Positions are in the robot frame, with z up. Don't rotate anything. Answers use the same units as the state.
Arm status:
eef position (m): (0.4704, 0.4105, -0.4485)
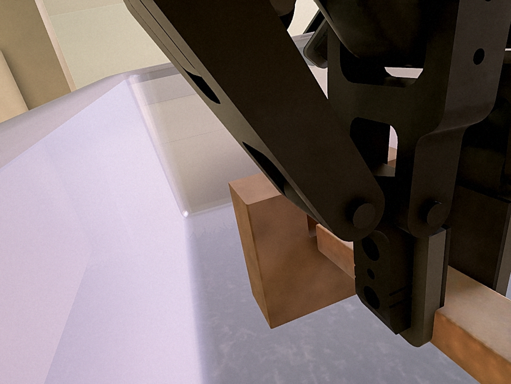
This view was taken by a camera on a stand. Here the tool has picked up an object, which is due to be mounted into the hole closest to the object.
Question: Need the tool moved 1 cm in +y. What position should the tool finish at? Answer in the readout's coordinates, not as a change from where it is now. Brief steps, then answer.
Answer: Now at (0.4704, 0.4105, -0.4485)
Move by (0.0000, 0.0100, 0.0000)
x: 0.4704 + 0.0000 = 0.4704
y: 0.4105 + 0.0100 = 0.4205
z: -0.4485 + 0.0000 = -0.4485
Answer: (0.4704, 0.4205, -0.4485)
